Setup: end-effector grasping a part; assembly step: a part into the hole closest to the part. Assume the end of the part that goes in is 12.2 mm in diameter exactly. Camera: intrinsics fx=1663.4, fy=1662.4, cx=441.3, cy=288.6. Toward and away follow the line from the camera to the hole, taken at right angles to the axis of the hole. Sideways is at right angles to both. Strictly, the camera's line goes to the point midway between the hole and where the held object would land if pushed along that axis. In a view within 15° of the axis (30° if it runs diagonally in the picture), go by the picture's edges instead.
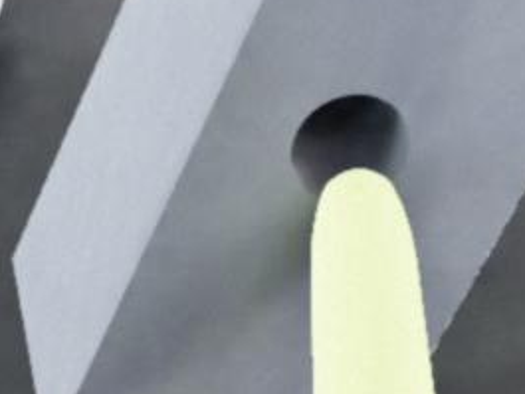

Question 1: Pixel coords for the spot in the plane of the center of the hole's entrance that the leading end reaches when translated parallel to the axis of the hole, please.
(354, 188)

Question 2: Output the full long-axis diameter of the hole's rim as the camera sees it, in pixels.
122

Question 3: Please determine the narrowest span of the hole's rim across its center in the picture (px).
102

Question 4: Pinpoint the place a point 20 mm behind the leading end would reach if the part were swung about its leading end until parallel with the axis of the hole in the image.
(404, 287)

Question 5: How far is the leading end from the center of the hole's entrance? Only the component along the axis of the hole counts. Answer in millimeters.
2.1 mm

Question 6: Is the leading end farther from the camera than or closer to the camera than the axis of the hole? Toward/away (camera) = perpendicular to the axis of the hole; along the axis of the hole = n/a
Farther

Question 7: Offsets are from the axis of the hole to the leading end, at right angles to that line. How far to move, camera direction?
5.2 mm toward the camera.

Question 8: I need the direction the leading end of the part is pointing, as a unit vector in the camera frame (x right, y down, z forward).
[-0.08, -0.58, 0.81]

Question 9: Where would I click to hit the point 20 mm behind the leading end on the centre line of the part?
(365, 293)

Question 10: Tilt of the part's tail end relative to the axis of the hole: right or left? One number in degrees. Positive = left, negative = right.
12

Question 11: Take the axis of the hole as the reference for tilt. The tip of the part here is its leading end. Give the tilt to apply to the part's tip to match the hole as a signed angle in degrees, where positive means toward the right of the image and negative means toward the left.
-12°

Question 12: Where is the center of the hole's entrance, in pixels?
(350, 149)

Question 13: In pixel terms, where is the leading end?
(358, 197)

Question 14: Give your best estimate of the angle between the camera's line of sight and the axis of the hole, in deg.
33

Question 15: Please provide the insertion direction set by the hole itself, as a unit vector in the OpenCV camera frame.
[-0.30, -0.55, 0.78]

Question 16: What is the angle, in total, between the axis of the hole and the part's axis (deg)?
13

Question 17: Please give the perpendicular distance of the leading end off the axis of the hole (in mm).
5.5
